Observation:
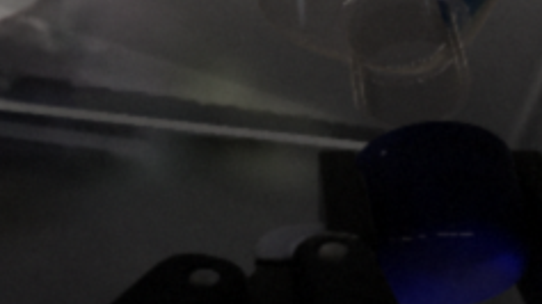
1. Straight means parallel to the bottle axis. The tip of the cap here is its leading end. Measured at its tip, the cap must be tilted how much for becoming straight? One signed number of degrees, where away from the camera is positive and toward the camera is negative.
+10.5°

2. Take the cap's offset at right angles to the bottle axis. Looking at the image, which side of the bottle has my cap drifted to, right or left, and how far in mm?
Right, 1 mm

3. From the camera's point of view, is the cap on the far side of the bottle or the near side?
The far side

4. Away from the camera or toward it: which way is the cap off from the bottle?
away

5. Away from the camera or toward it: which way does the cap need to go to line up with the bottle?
toward

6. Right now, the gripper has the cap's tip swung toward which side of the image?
Right

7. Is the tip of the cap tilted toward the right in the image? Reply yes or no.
yes

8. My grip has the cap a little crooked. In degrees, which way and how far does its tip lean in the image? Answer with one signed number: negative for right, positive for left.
-2.5°
